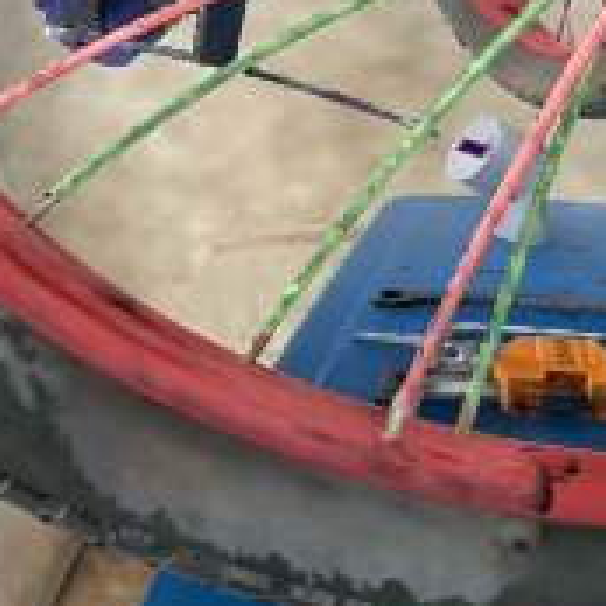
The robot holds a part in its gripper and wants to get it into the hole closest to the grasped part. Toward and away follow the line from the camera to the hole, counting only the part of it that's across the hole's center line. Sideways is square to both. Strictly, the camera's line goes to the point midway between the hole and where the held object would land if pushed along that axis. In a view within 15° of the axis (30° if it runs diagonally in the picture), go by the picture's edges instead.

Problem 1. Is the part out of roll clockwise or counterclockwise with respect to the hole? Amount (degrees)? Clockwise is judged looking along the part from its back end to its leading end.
Hard to tell from this view: somewhere between 26° clockwise and 13° counterclockwise. I'd look again from closer, or from another side.

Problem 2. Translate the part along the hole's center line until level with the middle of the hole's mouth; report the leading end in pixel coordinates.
(473, 150)

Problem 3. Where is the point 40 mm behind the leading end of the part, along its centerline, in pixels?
(375, 110)

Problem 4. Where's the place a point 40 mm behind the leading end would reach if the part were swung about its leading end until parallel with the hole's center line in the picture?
(377, 106)

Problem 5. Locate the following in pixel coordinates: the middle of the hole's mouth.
(472, 147)

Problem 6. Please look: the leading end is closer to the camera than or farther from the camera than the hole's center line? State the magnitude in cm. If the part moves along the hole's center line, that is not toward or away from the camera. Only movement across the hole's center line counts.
Hard to tell from this view: probably between 0.90 cm closer and 1.10 cm farther. A closer look or another angle would help.

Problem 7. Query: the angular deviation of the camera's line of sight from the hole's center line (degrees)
64°
